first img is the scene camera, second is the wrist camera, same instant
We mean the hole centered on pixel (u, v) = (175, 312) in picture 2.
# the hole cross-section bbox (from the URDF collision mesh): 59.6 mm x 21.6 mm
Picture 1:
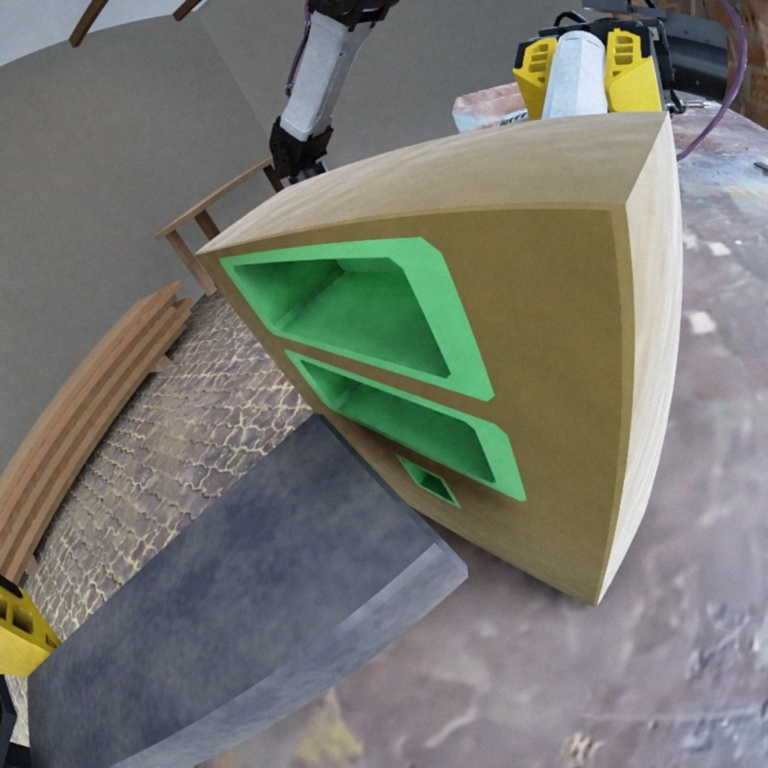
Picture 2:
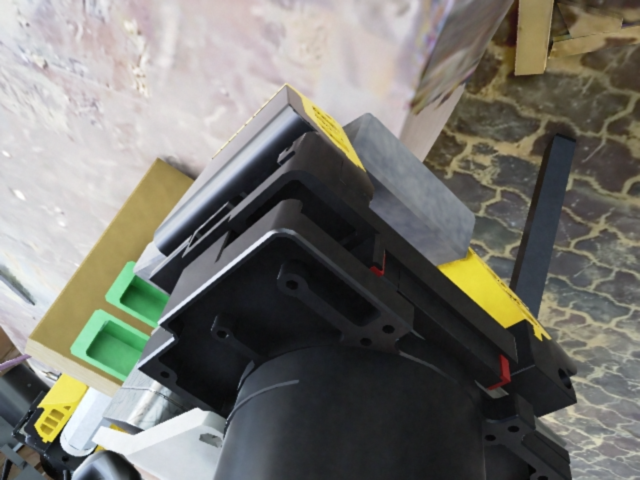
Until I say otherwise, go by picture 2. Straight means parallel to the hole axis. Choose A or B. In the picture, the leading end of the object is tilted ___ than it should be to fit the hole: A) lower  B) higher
B
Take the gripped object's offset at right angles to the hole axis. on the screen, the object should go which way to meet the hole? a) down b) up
a
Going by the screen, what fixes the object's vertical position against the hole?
Bring it lower
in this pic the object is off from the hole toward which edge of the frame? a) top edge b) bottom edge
a
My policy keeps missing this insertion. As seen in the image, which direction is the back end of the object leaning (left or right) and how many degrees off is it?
Right, 11.1 degrees
